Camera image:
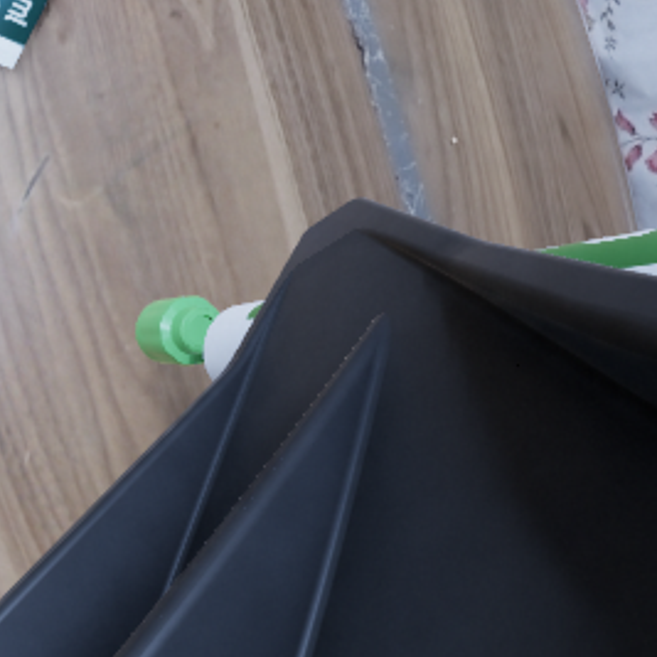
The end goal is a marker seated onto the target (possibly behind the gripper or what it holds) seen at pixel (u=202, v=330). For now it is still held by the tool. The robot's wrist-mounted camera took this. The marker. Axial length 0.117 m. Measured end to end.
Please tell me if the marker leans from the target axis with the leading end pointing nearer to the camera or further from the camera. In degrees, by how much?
1° nearer
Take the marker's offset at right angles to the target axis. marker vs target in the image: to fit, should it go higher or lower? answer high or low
high
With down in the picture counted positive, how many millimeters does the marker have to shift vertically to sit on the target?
-4 mm
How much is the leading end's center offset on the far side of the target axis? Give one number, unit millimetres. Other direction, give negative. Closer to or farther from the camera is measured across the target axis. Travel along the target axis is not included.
-4
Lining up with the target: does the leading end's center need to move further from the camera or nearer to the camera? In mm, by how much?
4 mm further
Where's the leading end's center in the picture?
[245, 351]
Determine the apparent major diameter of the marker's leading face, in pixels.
94
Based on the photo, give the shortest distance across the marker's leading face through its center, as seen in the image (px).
84
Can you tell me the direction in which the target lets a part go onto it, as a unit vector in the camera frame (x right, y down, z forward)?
[-0.50, 0.05, 0.86]
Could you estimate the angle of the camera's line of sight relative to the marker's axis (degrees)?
27
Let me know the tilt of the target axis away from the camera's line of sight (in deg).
22
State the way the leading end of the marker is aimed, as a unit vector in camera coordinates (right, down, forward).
[-0.51, 0.07, 0.85]
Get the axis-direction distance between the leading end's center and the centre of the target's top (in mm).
31
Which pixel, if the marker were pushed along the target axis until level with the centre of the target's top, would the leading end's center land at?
[187, 349]
